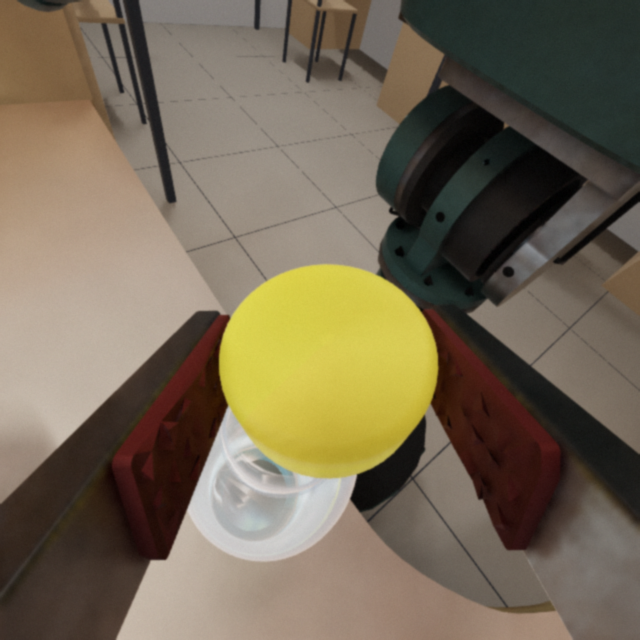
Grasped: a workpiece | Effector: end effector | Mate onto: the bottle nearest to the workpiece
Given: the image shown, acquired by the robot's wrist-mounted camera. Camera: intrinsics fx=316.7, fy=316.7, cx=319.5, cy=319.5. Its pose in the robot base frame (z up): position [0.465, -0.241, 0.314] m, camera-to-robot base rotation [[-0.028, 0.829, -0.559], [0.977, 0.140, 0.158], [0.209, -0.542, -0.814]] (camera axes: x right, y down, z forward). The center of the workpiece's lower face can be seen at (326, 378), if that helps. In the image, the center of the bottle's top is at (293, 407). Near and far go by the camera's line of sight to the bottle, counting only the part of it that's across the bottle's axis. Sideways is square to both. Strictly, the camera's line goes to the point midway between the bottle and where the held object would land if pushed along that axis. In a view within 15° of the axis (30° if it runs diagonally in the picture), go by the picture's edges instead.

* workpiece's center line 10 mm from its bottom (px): (327, 358)
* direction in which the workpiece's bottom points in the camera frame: [0.00, 0.54, 0.84]
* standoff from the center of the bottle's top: 16.8 mm
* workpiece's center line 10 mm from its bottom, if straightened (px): (338, 358)
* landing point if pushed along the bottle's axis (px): (312, 403)
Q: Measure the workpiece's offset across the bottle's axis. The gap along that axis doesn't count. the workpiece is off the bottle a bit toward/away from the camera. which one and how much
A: away, 3.6 mm
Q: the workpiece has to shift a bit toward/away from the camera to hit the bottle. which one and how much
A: toward, 3.6 mm
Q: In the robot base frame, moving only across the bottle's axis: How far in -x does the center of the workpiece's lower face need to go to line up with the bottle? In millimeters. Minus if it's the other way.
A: -1.8
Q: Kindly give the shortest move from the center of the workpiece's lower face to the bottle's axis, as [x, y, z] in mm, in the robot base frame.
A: [1.8, -5.1, 0.0]
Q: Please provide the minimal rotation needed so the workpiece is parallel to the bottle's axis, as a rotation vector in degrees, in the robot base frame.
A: [-12, -1, 0]
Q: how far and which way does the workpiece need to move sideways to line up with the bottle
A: 4.0 mm left
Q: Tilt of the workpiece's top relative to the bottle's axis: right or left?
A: left
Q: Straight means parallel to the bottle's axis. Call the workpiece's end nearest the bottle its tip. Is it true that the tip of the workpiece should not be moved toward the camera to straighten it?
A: No
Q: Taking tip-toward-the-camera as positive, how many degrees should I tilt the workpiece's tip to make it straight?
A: 6 degrees
